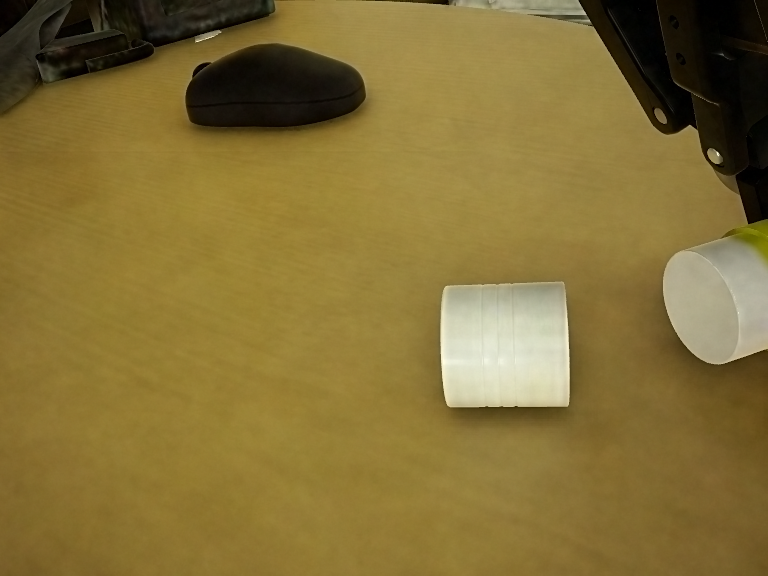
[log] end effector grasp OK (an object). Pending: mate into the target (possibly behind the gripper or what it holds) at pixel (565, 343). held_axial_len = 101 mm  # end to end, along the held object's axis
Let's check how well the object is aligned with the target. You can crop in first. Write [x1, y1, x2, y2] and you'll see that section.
[408, 80, 768, 440]
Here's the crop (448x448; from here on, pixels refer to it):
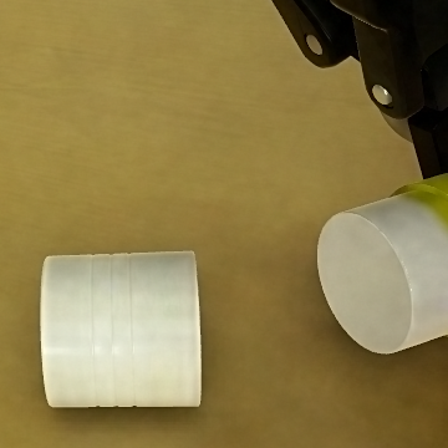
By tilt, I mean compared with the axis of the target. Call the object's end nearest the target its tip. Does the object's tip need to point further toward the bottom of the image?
No
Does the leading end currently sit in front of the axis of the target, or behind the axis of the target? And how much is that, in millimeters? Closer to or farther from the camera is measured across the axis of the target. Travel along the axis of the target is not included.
Unclear from this view: somewhere between 14.0 mm in front and 5.0 mm behind. A closer look or another angle would help.
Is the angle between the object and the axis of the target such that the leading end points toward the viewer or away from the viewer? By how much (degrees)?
22° toward
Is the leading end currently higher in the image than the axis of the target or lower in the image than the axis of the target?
higher
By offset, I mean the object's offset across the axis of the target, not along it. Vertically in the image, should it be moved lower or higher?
Lower
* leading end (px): [361, 283]
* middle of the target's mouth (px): [196, 328]
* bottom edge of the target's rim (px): [199, 400]
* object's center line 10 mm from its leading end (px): [408, 268]
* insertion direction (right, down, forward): [-0.98, 0.03, 0.18]
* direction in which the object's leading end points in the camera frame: [-0.94, 0.27, -0.21]
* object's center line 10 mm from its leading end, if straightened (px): [420, 281]
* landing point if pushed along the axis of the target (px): [196, 288]
